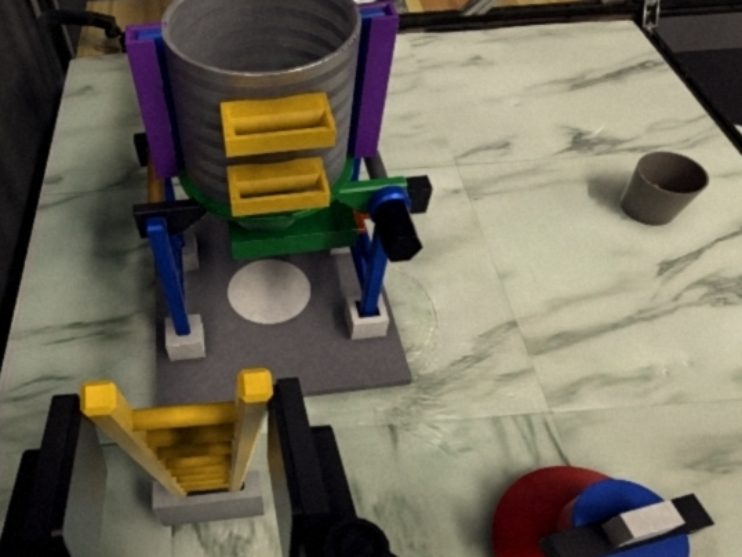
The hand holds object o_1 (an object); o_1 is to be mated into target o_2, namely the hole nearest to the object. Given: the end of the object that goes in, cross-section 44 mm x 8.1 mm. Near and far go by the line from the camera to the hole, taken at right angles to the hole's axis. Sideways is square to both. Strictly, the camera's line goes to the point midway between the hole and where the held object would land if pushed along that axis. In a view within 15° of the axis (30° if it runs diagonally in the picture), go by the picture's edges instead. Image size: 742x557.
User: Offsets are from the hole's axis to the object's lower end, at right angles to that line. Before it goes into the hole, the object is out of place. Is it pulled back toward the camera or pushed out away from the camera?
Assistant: Pulled back
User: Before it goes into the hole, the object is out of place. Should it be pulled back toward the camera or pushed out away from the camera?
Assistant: Pushed out
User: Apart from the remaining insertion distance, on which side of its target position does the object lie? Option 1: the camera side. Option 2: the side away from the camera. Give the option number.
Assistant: 1
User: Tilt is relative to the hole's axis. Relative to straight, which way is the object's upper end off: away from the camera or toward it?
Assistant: Its upper end is off toward the camera.
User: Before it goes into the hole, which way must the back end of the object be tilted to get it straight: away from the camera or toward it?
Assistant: The back end must be tilted 15.7° away from the camera.
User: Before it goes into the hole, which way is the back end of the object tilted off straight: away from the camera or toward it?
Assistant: The back end is tilted 15.7° toward the camera.
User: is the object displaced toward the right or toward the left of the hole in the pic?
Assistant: toward the left
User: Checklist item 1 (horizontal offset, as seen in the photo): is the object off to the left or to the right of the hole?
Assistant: Left
